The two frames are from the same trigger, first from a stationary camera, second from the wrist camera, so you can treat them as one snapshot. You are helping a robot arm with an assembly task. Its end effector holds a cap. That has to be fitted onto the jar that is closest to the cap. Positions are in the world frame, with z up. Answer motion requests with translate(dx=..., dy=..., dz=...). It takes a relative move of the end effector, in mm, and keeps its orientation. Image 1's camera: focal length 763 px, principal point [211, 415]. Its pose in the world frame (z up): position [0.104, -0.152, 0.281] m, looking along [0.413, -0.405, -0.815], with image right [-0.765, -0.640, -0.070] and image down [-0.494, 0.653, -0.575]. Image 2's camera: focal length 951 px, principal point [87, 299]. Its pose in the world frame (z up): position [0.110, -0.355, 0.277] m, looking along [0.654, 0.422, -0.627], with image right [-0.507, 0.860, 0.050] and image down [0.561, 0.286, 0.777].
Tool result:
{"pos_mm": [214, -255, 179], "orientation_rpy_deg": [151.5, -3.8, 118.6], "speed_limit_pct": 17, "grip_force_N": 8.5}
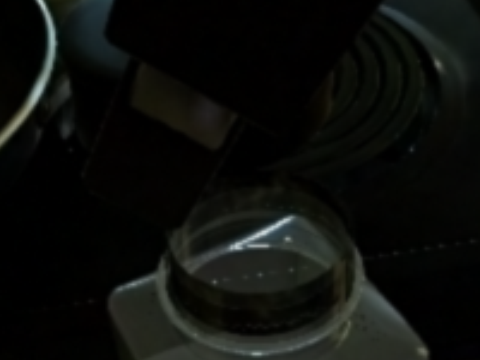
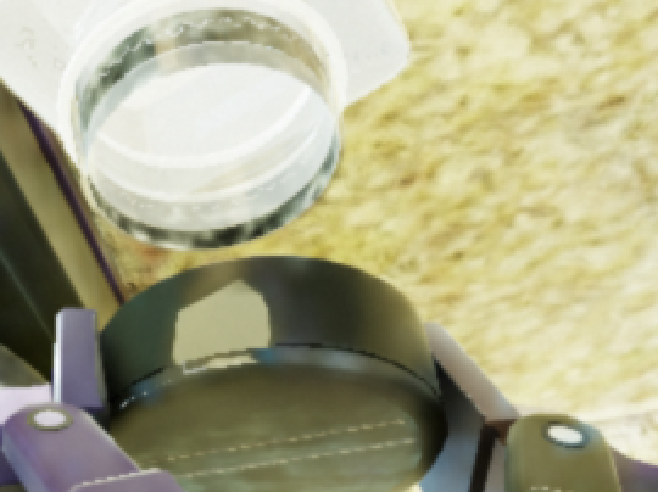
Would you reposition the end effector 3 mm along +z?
translate(dx=0, dy=0, dz=3)
